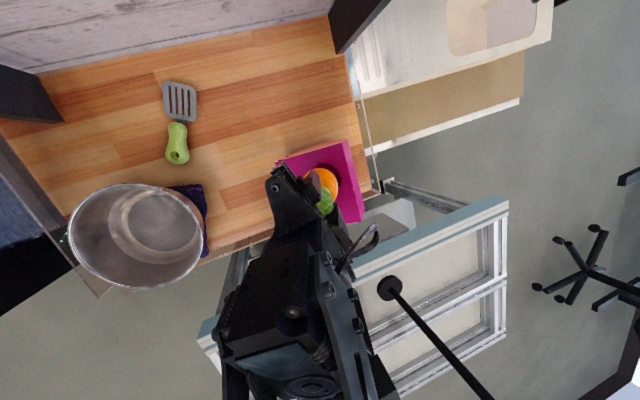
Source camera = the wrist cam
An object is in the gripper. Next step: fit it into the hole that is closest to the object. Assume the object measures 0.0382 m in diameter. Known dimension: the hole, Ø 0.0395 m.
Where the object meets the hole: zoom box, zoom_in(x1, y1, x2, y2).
zoom_in(260, 130, 360, 230)
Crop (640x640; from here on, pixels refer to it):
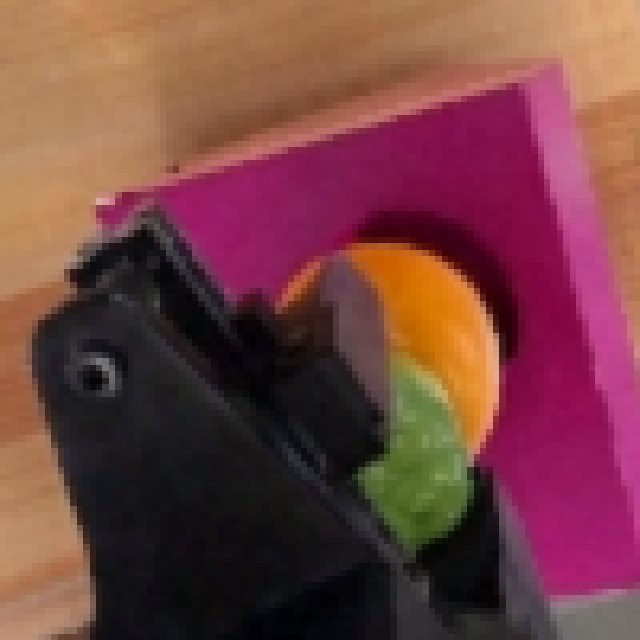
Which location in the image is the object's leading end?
[383, 346]
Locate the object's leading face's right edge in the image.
[496, 344]
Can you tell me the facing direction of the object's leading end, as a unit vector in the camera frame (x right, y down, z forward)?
[0.05, -0.50, 0.86]
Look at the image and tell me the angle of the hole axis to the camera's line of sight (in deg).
21.9
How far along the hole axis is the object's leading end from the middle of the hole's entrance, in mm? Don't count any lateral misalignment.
Hard to tell from this far: about 12 to 36 mm. A closer look would settle it.
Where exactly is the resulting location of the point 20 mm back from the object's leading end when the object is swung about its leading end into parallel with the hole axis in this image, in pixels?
[347, 384]
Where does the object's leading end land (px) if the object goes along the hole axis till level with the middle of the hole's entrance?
[406, 321]
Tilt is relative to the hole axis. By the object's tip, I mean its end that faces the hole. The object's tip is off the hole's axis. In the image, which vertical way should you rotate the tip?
Down
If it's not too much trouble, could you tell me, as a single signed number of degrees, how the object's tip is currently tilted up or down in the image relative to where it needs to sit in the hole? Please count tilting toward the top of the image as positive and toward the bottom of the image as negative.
+8.5°
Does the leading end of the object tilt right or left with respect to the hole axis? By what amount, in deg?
13.1 degrees left
